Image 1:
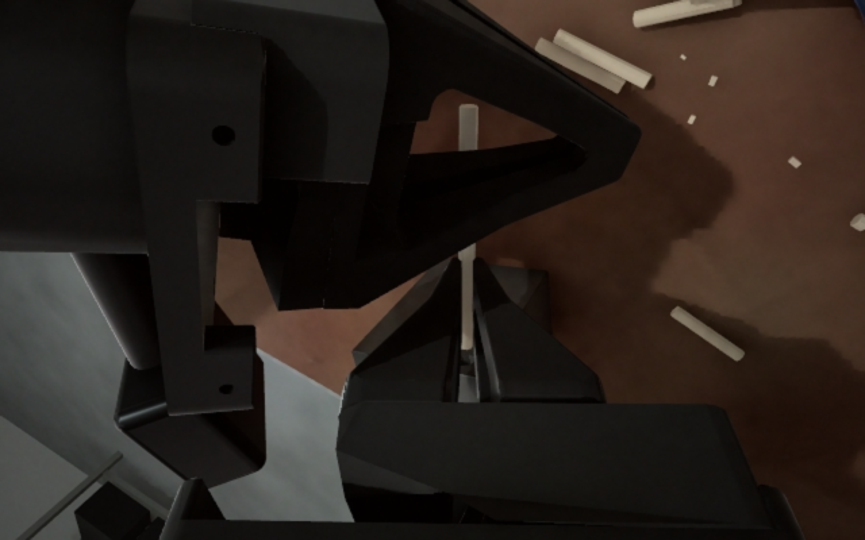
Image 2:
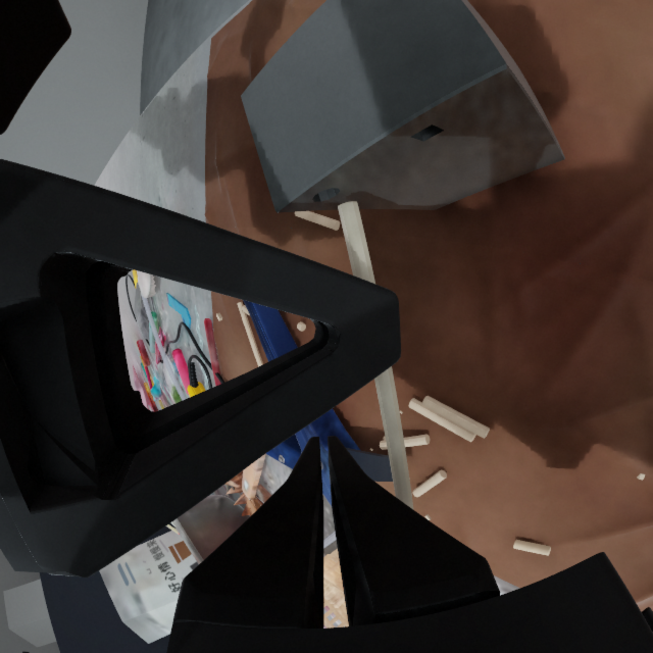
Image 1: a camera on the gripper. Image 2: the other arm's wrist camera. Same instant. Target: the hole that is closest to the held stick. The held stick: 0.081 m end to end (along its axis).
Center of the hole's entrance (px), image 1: [464, 360]
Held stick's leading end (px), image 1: [465, 346]
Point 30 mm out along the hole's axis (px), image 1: [452, 283]
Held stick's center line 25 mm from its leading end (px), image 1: [466, 284]
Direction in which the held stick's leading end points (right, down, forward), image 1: [0.02, 0.85, 0.53]
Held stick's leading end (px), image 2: [347, 203]
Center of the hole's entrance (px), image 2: [326, 195]
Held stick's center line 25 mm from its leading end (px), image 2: [372, 320]
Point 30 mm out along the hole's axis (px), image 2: [372, 337]
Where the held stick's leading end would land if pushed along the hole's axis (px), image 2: [343, 192]
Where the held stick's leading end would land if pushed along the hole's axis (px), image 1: [466, 352]
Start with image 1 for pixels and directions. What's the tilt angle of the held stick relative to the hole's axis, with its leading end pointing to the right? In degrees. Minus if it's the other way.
-7.6
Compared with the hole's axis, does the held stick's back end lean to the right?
Yes
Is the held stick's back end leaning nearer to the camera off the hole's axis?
Yes
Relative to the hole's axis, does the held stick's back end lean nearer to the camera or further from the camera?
Nearer
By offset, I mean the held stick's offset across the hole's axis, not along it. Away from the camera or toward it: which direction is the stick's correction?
Toward the camera.
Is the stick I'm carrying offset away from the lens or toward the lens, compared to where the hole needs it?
It's offset away from the lens.
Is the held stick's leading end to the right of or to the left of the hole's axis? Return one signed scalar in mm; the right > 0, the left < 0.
1
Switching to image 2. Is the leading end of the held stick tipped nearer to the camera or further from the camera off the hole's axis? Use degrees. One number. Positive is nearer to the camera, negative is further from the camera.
6.2
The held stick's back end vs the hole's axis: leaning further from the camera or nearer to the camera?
Further
